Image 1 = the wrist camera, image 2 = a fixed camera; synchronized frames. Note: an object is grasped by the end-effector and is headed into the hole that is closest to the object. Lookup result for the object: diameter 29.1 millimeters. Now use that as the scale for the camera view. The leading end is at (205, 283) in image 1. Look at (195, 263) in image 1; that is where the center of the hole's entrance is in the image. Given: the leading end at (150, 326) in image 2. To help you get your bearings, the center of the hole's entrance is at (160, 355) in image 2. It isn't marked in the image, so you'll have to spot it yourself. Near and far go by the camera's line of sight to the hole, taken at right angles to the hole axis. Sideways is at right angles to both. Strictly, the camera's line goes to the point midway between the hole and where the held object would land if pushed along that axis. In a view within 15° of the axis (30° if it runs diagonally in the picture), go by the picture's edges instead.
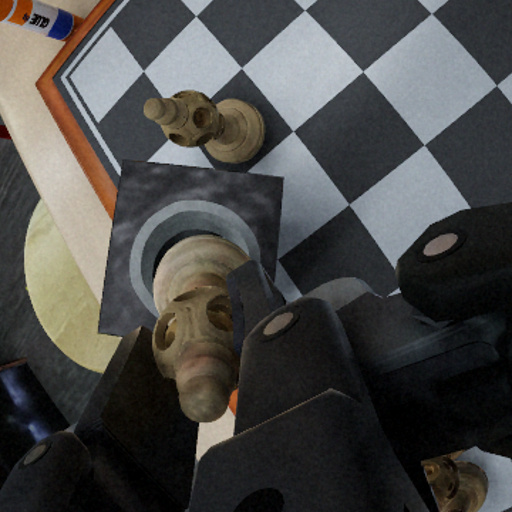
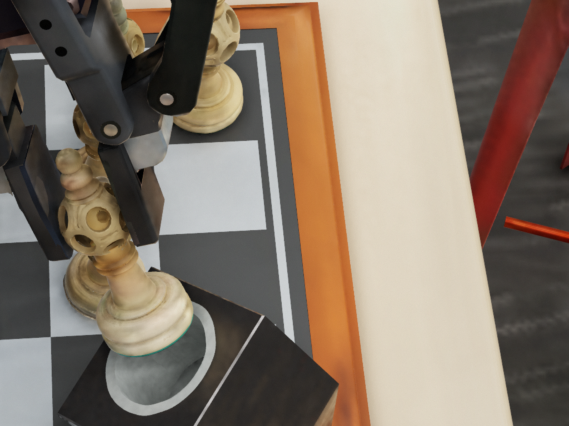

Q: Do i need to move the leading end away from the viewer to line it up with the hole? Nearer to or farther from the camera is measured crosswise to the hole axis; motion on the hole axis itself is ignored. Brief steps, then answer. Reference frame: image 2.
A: Leading end at (150, 326), hole at (160, 355)
Gap along the axis ≈ 6.4 mm
Pushed straight in, it lands at (161, 335)
Its miss has a component of 11.7 px away from the viewer
Scale that way ≈ 2.34 px/mm
Offset = 11.7 / 2.34 = 5.0 mm
Answer: no
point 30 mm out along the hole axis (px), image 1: (191, 249)
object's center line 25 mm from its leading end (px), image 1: (205, 313)
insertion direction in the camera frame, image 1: [-0.01, 0.16, 0.99]
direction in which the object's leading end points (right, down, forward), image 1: [-0.01, -0.20, 0.98]
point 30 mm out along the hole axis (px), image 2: (105, 311)
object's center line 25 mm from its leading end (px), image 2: (121, 265)
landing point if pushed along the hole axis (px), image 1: (205, 284)
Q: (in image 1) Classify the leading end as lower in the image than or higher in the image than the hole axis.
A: lower
